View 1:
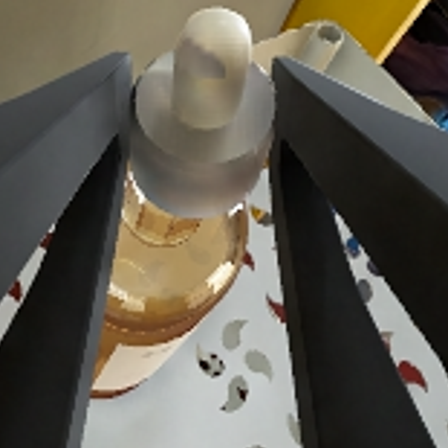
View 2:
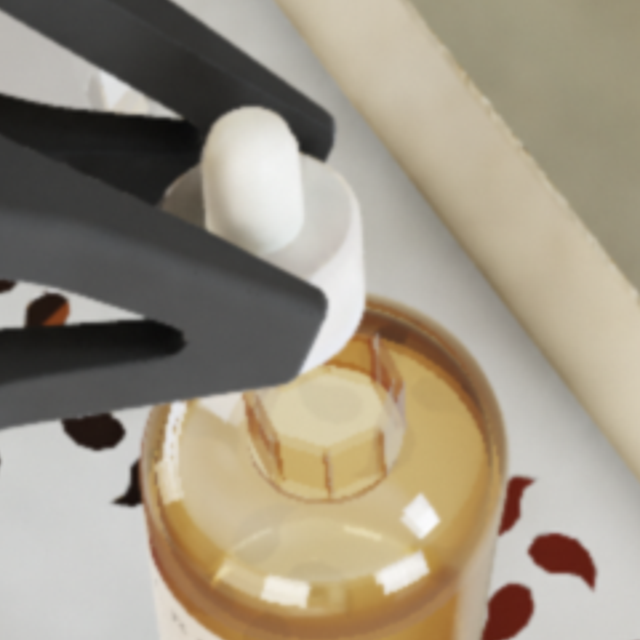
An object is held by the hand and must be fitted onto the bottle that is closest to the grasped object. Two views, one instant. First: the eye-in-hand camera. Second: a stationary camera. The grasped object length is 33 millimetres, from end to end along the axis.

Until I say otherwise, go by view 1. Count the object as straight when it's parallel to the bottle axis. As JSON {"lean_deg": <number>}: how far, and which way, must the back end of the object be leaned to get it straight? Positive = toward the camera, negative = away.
{"lean_deg": -6}

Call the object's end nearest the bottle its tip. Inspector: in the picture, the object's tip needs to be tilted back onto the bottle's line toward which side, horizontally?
Left

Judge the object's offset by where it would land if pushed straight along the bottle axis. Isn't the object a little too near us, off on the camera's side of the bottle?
Yes
